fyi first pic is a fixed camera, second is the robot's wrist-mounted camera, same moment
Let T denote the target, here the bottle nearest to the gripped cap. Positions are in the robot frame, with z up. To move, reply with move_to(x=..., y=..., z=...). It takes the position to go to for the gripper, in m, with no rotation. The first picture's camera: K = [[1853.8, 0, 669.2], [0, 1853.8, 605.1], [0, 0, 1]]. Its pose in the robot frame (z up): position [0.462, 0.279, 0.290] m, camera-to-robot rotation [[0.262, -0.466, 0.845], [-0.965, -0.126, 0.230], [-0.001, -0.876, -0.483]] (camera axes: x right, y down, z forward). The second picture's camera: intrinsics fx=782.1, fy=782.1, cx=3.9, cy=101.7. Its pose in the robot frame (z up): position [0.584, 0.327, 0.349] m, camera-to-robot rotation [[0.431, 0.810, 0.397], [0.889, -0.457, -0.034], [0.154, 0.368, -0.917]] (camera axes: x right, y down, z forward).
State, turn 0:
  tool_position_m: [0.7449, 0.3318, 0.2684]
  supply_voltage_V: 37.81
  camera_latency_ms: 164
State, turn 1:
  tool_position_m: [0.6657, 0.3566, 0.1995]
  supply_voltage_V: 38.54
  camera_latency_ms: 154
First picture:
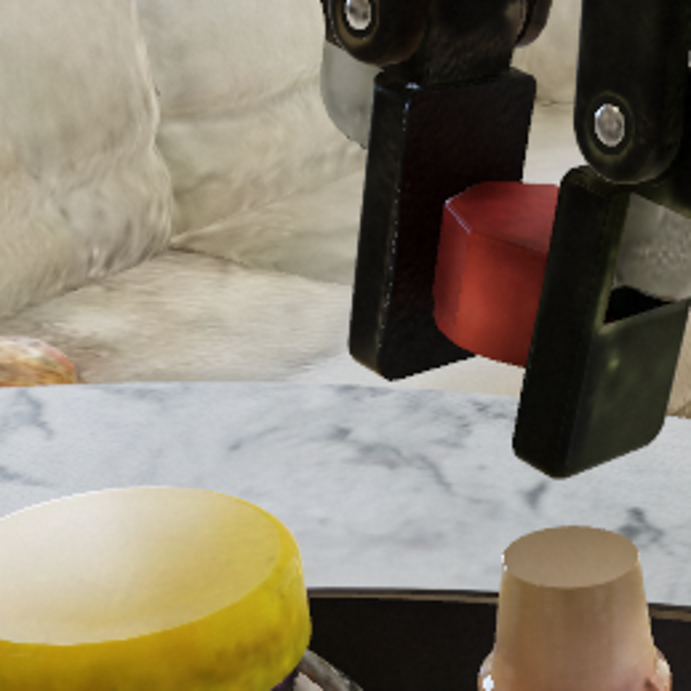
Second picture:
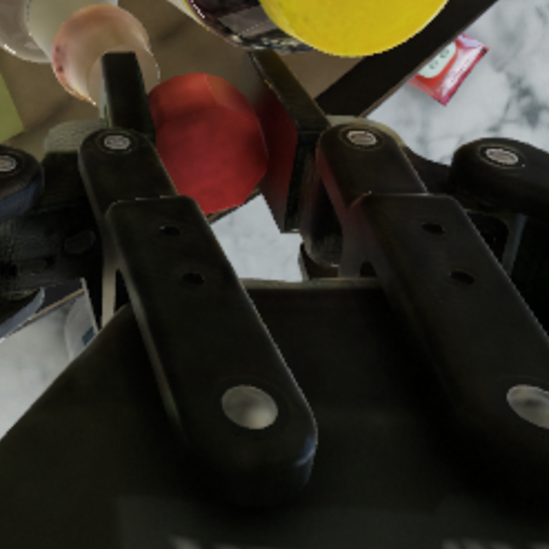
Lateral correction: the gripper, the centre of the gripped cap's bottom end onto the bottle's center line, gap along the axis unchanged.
move_to(x=0.6640, y=0.3518, z=0.1995)
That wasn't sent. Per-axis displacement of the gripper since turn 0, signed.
[-0.0792, 0.0248, -0.0689]
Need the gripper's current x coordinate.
0.6657 m
